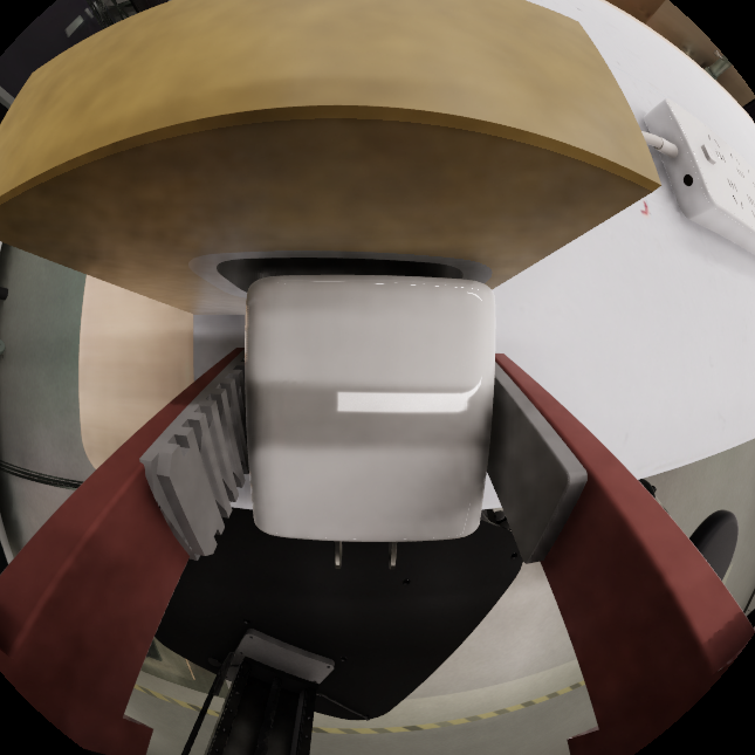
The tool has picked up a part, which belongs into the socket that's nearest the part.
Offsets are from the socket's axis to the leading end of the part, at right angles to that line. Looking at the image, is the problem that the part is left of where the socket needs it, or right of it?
It's right of it.
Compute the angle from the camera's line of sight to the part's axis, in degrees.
79°
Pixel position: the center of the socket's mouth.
(339, 282)
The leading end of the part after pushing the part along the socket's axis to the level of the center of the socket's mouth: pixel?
(371, 276)
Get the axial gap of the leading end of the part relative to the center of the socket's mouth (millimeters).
2.4 mm
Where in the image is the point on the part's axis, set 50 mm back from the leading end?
(366, 515)
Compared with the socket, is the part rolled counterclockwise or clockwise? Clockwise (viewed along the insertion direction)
counterclockwise
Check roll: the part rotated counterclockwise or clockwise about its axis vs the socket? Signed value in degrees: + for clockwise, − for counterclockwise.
-2
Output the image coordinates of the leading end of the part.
(371, 287)
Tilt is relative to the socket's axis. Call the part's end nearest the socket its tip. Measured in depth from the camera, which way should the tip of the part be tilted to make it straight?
Away from the camera
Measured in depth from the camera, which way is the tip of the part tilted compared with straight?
Toward the camera
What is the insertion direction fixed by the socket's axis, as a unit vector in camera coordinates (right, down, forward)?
[0.03, -1.00, 0.03]
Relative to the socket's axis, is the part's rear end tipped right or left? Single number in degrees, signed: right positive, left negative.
+1
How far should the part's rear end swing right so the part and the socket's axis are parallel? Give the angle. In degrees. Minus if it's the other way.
-1
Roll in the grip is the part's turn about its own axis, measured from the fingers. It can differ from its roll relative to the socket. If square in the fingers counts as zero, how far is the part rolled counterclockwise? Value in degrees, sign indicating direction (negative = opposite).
-1
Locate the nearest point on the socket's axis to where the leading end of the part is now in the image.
(339, 292)
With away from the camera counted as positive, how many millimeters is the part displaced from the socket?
-5.6 mm
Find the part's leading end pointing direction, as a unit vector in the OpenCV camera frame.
[0.02, -1.00, -0.04]
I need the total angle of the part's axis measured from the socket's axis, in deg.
4°
